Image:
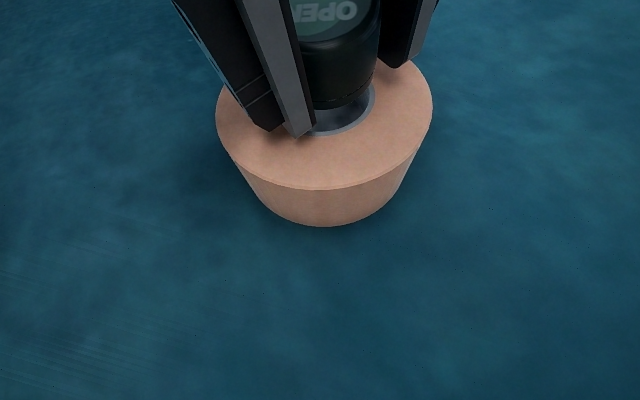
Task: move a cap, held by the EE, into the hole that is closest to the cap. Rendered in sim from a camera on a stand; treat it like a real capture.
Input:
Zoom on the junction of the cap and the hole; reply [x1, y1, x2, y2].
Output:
[220, 0, 470, 250]
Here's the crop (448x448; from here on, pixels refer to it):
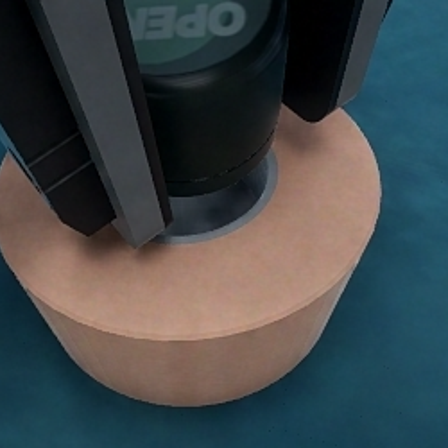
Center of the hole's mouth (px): (181, 169)
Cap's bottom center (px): (189, 126)
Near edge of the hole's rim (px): (184, 236)
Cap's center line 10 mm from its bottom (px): (183, 71)
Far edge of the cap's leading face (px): (184, 64)
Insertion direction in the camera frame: [0.06, 0.44, 0.90]
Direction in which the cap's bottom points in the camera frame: [0.11, 0.31, 0.95]
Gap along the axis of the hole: 6.0 mm
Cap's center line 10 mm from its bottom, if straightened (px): (186, 64)
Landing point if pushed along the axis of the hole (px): (190, 157)

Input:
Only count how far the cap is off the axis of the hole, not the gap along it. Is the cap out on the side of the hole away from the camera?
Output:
Yes

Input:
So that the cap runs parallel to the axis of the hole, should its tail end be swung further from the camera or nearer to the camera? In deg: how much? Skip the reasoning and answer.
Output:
Further, 8 degrees

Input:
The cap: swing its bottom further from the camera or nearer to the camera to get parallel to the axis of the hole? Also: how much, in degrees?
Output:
Nearer, 8 degrees

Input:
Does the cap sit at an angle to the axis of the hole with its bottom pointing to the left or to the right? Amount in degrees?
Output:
Right, 3 degrees
